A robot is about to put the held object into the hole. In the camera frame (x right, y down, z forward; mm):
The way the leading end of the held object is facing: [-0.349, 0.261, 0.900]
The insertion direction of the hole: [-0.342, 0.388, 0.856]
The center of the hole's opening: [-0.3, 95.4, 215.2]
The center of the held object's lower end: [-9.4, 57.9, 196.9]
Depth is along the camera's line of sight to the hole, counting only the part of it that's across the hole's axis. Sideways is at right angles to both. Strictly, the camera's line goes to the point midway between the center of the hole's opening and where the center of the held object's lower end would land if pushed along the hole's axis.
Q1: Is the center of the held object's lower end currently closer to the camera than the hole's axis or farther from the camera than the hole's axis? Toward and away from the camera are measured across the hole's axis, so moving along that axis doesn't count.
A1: closer

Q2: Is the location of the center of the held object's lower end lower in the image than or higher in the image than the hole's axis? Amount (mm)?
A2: 30 mm higher

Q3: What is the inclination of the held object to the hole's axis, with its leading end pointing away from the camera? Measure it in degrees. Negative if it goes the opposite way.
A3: 1

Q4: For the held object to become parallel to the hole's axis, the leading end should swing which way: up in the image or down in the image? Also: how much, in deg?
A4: 8° down
